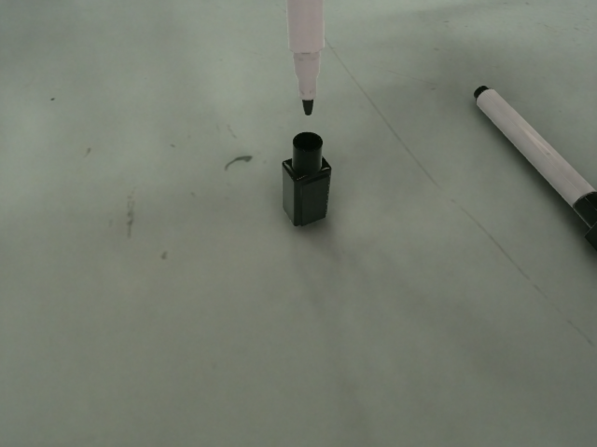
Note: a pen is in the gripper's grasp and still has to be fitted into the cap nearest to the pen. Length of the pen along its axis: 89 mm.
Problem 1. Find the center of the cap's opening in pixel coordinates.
(307, 141)
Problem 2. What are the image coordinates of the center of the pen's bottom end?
(308, 114)
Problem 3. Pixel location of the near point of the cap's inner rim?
(307, 149)
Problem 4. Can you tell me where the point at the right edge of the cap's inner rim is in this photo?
(320, 141)
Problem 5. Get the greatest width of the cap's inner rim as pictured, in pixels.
24 px
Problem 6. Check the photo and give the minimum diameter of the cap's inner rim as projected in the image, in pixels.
16 px
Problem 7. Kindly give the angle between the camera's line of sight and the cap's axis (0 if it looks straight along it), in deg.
48.9°
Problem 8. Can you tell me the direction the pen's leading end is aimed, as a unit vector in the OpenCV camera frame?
[0.04, 0.77, 0.63]
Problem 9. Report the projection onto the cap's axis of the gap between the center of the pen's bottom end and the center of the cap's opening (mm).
9.9 mm
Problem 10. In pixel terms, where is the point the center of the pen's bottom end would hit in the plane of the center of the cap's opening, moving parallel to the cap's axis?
(307, 141)
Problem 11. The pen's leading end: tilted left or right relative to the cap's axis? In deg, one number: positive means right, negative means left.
3.9
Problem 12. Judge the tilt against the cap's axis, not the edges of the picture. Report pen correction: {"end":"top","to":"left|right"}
{"end":"top","to":"right"}
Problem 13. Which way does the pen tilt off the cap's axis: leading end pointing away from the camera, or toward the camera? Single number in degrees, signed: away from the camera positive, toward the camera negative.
-13.1
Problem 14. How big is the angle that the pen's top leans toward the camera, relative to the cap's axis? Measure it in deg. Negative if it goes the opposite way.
-13.1
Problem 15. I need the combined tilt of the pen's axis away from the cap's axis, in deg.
13.7°
